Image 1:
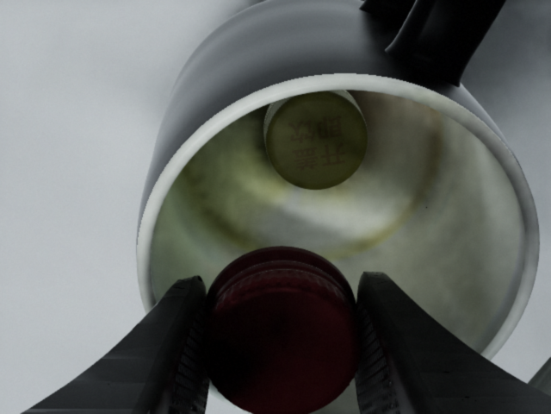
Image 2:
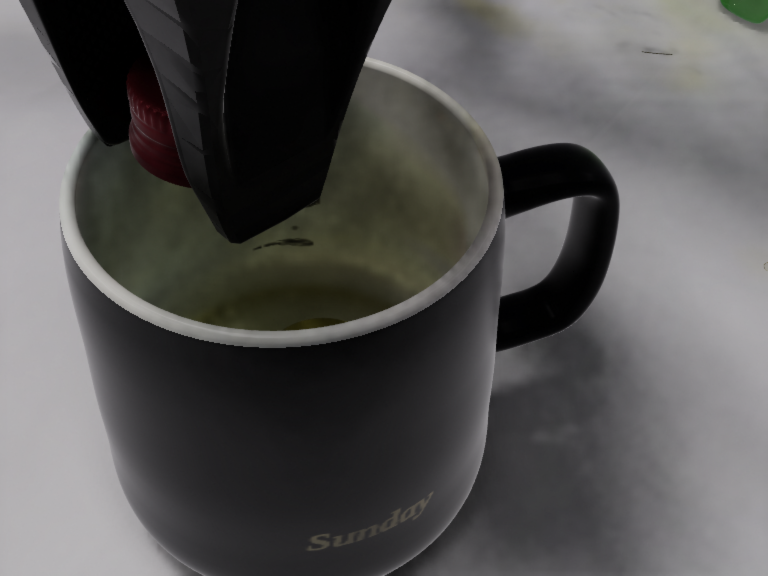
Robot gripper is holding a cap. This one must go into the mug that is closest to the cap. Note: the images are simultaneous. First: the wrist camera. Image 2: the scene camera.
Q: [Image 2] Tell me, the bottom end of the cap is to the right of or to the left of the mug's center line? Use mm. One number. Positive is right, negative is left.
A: -12
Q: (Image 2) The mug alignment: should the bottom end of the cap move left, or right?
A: right
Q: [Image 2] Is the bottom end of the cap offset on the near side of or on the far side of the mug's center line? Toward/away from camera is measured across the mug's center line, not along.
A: far side
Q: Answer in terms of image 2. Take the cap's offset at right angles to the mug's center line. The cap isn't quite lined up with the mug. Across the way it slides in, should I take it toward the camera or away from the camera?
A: toward
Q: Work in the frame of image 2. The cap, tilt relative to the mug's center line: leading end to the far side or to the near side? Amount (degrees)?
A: near side, 2°
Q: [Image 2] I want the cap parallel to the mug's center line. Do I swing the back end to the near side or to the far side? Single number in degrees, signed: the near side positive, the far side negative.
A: 2
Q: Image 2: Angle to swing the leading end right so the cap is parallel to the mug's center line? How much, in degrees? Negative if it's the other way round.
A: 5
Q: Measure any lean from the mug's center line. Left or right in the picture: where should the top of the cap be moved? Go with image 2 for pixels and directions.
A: Left
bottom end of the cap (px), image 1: [280, 316]
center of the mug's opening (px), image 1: [338, 276]
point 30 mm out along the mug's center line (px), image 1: [359, 377]
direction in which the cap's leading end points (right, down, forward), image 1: [-0.02, -0.33, 0.94]
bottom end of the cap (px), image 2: [215, 137]
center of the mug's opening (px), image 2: [285, 169]
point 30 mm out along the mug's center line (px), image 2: [274, 23]
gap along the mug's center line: 4 mm
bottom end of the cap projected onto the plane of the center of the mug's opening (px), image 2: [218, 153]
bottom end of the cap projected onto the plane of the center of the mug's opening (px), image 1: [279, 306]
